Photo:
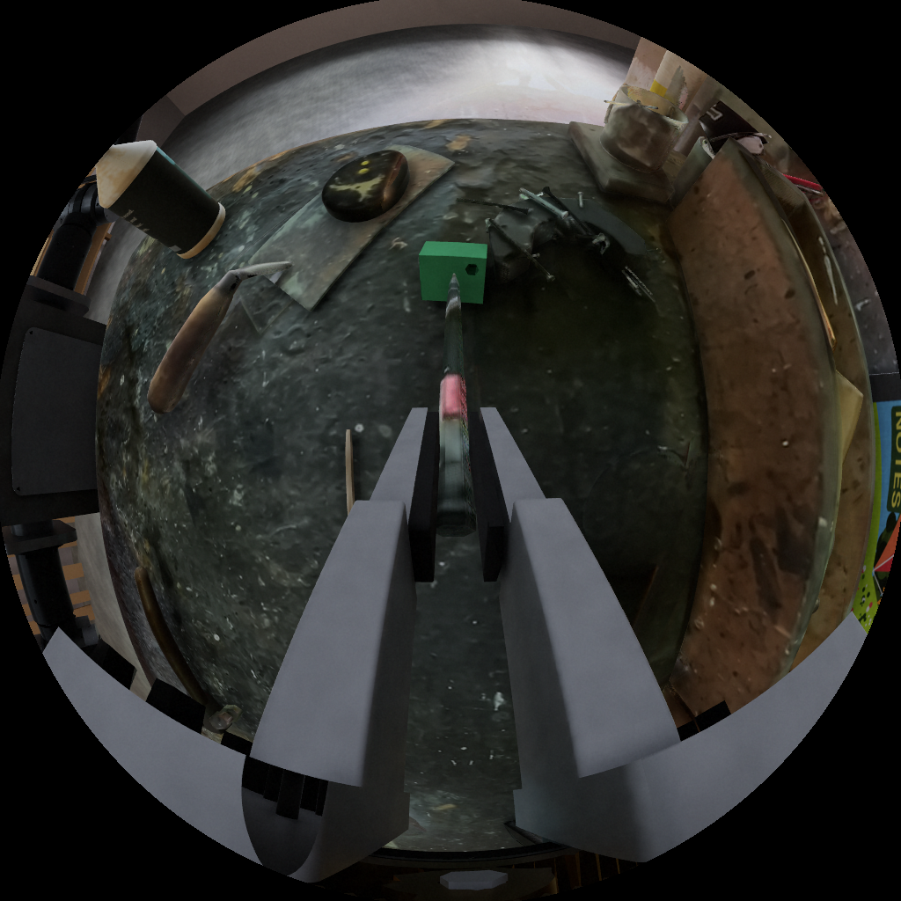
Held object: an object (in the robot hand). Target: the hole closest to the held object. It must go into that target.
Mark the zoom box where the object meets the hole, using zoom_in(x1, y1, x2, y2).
zoom_in(400, 200, 500, 300)
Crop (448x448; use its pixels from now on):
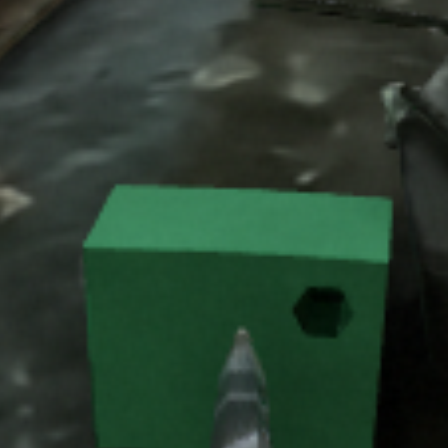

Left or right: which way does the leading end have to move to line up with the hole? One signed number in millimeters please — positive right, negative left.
9.0

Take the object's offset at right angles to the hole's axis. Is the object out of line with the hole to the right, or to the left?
left

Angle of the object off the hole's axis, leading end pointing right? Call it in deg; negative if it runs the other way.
-6

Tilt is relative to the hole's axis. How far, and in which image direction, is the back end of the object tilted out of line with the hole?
6° to the right

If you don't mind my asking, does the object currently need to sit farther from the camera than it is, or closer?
farther

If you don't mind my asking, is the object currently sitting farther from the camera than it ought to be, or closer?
closer

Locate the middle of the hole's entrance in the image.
x=323, y=312

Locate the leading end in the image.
x=242, y=332

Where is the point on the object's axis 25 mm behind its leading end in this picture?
x=242, y=436

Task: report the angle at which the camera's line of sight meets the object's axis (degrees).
26 degrees

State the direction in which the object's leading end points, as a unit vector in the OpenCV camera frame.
[0.01, -0.85, 0.53]

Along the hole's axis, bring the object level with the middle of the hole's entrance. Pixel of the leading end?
x=255, y=280

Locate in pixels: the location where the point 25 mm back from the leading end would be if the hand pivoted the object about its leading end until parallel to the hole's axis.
x=217, y=434
